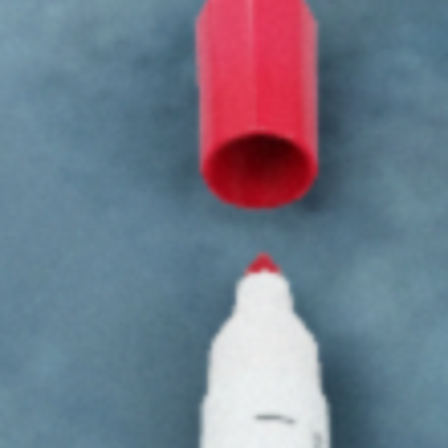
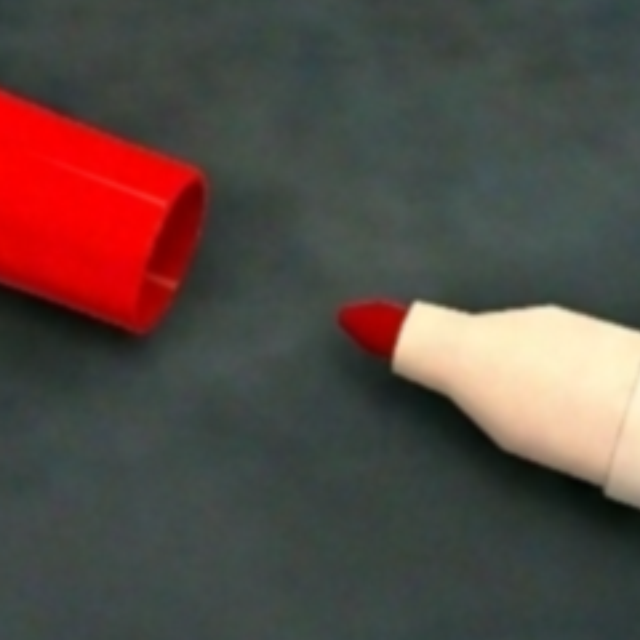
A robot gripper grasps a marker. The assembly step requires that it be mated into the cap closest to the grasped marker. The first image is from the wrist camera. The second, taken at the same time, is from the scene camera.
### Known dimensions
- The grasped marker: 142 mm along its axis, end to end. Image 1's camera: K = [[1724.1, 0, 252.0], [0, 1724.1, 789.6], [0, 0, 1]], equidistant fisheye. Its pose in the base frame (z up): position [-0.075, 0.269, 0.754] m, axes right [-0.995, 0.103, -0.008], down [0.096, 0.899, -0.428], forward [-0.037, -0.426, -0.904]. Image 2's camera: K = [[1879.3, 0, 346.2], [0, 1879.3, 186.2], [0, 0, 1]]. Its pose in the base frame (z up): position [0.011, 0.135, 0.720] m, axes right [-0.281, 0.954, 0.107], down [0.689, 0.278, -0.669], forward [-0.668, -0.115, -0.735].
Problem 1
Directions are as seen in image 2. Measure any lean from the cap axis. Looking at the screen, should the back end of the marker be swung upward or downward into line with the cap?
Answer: downward
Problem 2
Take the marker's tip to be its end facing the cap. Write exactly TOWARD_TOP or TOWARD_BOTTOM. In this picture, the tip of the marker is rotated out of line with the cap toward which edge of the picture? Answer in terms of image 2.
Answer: TOWARD_BOTTOM
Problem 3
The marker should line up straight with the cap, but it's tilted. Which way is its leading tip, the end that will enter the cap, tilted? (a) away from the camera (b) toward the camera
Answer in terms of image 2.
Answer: a
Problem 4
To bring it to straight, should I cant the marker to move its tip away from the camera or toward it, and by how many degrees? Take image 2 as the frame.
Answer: Tip toward the camera, 4°
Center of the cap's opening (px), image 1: (259, 170)
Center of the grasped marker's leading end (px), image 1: (263, 258)
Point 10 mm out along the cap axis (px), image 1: (261, 224)
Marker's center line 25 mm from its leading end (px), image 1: (264, 401)
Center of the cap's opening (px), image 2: (171, 252)
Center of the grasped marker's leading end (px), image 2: (341, 315)
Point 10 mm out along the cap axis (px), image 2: (276, 292)
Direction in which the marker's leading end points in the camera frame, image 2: [-0.93, -0.29, 0.23]
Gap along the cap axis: 16.1 mm
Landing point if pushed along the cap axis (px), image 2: (172, 251)
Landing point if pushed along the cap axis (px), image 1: (260, 170)
